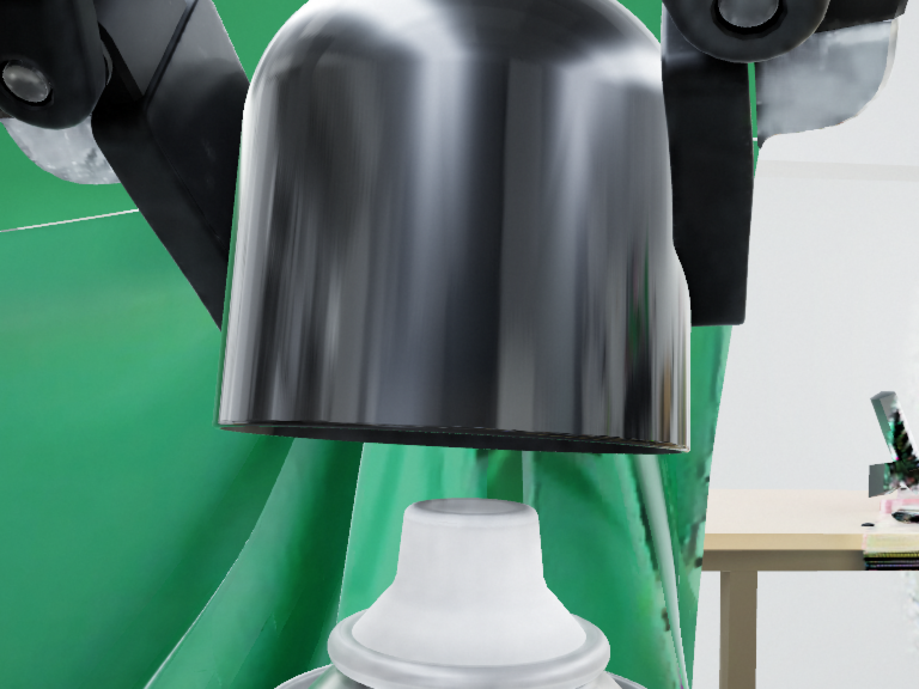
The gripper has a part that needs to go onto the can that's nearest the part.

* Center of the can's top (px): (471, 505)
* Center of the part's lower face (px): (450, 442)
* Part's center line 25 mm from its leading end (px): (461, 228)
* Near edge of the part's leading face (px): (448, 433)
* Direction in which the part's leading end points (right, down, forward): [-0.05, 0.99, -0.13]
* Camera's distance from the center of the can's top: 11.9 cm
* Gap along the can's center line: 7.5 mm
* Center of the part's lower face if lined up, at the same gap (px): (472, 441)
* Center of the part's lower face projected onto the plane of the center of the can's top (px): (449, 507)
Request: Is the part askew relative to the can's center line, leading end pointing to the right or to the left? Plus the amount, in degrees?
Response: 2 degrees left
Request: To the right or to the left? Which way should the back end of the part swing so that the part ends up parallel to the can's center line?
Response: Left
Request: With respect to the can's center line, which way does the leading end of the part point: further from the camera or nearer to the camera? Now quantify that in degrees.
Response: 6 degrees nearer
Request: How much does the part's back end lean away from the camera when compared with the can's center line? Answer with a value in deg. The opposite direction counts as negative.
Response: 6
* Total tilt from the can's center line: 7 degrees
